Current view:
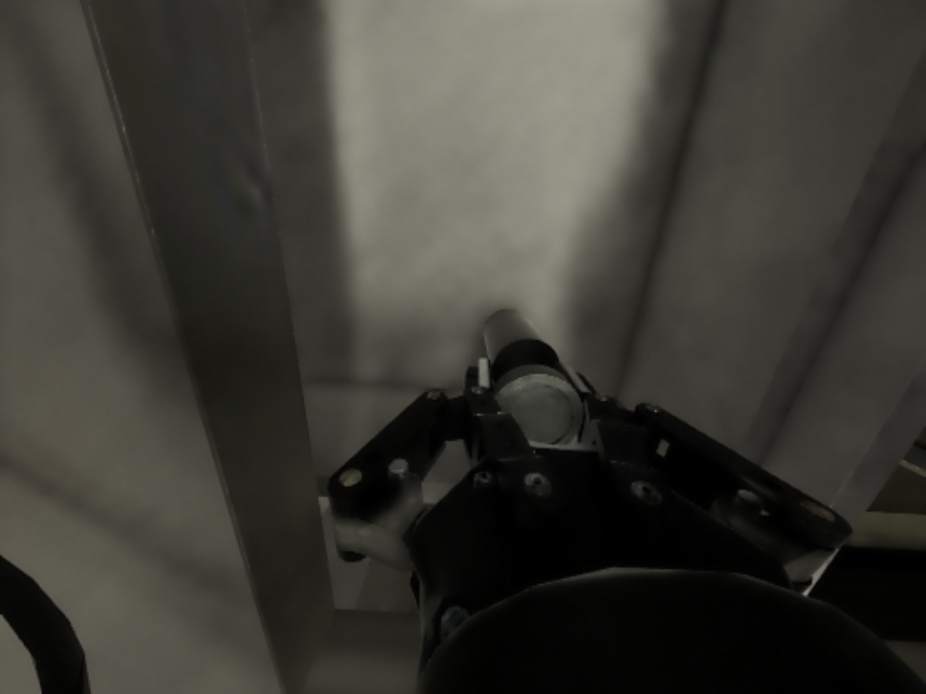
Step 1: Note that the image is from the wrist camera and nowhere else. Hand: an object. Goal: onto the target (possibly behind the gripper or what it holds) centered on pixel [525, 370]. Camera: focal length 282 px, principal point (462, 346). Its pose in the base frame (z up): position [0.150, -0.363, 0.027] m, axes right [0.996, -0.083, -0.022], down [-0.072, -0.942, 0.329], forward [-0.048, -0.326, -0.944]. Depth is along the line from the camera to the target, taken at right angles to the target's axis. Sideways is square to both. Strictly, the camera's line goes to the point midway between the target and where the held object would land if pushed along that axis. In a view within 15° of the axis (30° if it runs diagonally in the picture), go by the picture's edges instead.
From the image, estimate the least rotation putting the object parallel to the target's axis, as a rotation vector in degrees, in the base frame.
[3, 2, 0]
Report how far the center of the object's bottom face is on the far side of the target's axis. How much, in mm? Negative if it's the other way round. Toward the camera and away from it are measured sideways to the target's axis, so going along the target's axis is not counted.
0.1
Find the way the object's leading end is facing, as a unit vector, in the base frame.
[0.03, -0.05, -1.00]
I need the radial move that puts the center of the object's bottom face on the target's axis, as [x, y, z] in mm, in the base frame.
[4.1, 1.6, 0.0]
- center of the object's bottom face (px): (530, 403)
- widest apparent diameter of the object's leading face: 86 px
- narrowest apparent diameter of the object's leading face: 75 px
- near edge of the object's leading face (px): (515, 367)
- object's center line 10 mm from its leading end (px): (534, 414)
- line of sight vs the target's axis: 26°
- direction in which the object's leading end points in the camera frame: [0.06, -0.28, 0.96]
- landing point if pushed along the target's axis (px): (518, 373)
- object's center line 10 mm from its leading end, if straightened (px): (535, 415)
